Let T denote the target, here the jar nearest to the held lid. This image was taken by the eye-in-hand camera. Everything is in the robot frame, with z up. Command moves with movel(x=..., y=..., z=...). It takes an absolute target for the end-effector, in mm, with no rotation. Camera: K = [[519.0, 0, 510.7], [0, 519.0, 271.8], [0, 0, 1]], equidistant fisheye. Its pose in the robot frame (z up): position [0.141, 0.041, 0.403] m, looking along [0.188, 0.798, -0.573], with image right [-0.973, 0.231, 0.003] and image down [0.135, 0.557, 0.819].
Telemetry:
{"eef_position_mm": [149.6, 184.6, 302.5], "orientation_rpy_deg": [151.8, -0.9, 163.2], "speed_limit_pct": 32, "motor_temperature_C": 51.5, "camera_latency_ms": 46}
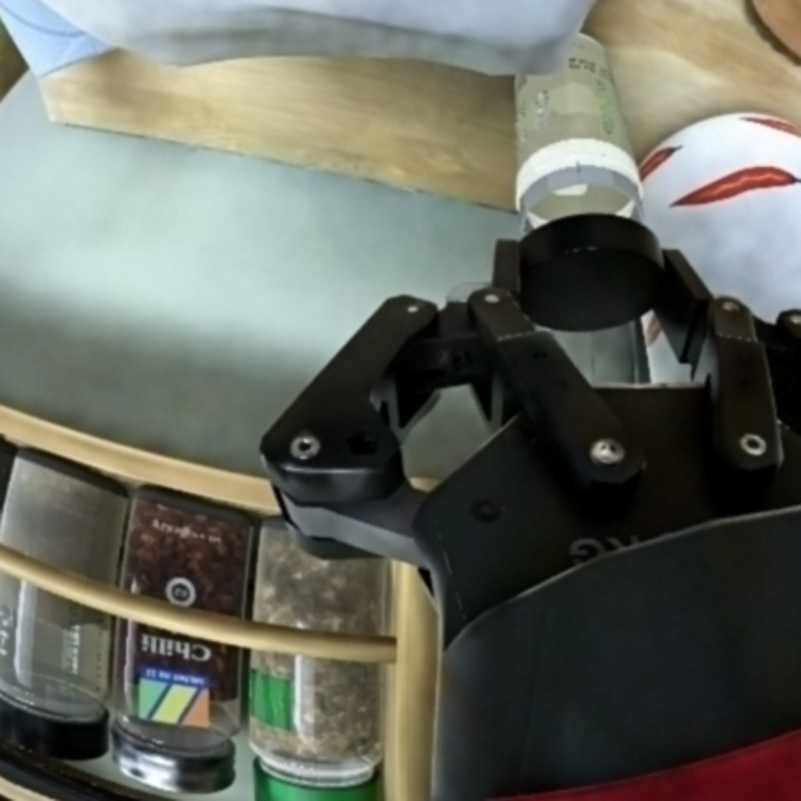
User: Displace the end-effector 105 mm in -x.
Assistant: movel(x=44.6, y=184.6, z=302.5)
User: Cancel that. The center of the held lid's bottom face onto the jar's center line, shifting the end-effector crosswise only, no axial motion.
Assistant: movel(x=149.5, y=186.5, z=302.5)
